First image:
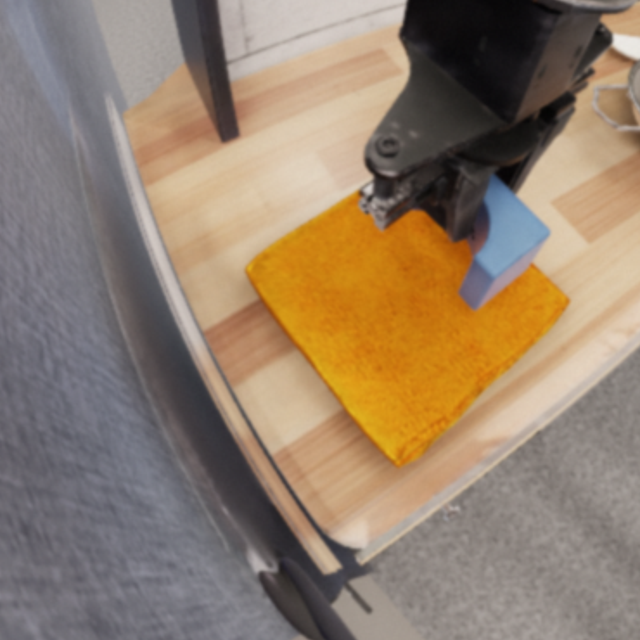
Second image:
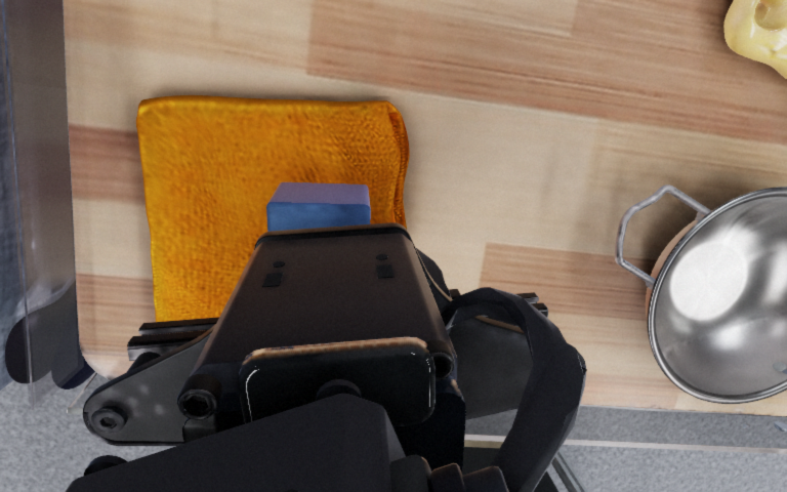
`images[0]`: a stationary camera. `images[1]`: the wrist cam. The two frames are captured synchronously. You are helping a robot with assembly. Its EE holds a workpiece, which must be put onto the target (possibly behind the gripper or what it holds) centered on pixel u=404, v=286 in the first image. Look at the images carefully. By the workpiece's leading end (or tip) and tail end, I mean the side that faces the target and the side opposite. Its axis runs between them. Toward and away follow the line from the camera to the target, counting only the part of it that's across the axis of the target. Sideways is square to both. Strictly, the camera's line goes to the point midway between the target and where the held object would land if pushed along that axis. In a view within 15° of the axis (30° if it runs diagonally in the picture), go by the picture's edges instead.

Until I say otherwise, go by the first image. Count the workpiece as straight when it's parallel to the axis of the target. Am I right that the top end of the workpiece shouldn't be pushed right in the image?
Yes
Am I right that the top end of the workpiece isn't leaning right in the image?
No
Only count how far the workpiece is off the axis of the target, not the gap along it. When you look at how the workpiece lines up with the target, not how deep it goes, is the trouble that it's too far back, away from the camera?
Yes
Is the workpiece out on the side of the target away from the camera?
Yes
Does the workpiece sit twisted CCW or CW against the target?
It sits twisted 2° CW.
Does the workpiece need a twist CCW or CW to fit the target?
It needs a 2° twist CCW.
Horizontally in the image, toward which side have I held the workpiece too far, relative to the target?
The right.
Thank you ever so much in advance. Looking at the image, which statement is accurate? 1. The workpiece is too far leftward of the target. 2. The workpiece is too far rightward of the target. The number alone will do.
2
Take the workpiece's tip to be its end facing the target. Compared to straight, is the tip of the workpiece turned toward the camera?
No
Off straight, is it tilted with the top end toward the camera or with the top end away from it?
Top toward
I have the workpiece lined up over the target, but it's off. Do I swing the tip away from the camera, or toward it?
Toward the camera.
